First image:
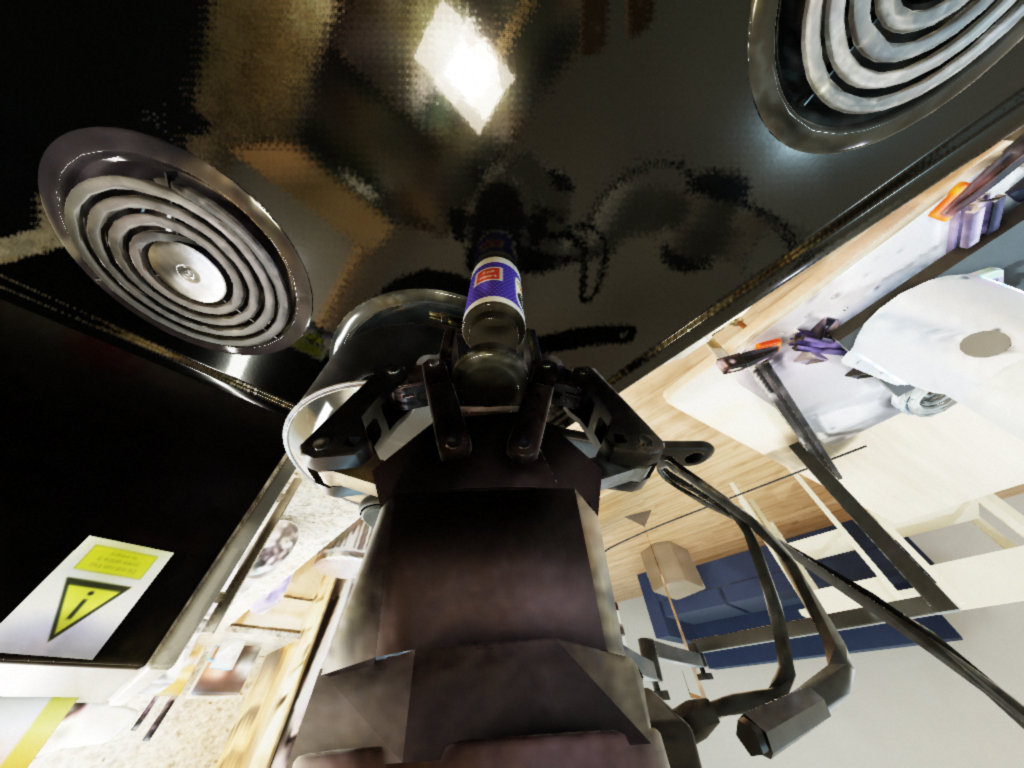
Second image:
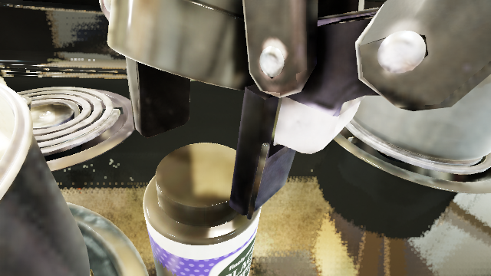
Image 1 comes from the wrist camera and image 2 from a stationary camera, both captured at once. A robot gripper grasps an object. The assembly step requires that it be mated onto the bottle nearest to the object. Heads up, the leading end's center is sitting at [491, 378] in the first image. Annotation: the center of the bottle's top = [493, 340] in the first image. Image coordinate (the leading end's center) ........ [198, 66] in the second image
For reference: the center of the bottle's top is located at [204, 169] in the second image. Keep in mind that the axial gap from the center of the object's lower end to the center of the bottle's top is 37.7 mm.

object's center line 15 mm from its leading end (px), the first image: [490, 389]
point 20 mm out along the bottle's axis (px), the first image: [492, 357]
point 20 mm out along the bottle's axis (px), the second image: [205, 121]
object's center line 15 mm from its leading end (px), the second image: [211, 8]
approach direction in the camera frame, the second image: [-0.09, 0.83, 0.55]
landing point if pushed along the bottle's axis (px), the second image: [199, 170]
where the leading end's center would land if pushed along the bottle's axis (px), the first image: [492, 342]

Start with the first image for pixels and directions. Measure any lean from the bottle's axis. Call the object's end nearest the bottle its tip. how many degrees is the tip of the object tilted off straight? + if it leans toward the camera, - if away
-17°

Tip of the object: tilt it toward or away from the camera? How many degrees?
Toward, 17°

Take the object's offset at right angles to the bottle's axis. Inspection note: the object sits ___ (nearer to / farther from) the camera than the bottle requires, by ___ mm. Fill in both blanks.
Farther from, 2.1 mm

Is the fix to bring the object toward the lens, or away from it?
Toward the lens, 2.1 mm.
